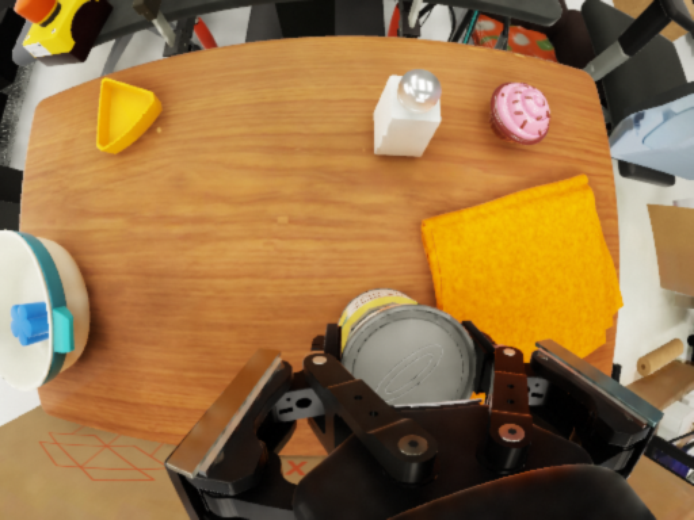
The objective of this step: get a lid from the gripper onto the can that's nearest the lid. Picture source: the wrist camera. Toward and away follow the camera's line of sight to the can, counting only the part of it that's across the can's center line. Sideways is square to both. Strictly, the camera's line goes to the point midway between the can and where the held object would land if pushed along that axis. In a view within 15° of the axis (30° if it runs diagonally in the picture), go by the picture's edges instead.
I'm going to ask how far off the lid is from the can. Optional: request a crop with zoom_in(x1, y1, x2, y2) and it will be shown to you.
zoom_in(320, 270, 510, 460)
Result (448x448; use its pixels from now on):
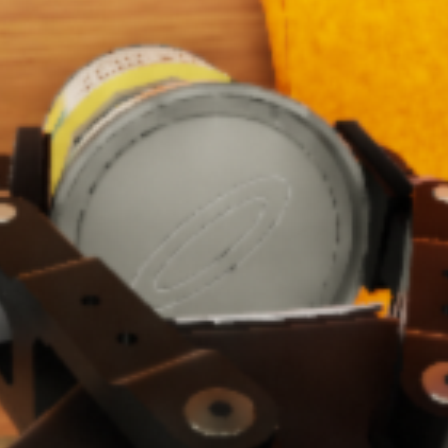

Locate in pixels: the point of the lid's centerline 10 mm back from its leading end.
(211, 245)

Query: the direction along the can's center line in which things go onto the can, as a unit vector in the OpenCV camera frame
[-0.03, -0.01, 1.00]

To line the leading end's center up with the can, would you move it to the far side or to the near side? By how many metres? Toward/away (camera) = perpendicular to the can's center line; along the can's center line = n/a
far side, 0.0006 m

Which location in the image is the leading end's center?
(201, 231)

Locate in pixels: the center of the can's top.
(174, 195)

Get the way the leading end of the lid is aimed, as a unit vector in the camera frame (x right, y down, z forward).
[-0.01, 0.05, 1.00]

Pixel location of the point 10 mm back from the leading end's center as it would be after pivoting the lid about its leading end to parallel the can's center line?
(212, 248)

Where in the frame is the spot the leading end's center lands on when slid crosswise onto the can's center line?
(198, 236)

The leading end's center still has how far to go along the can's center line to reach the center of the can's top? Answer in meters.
0.0301 m
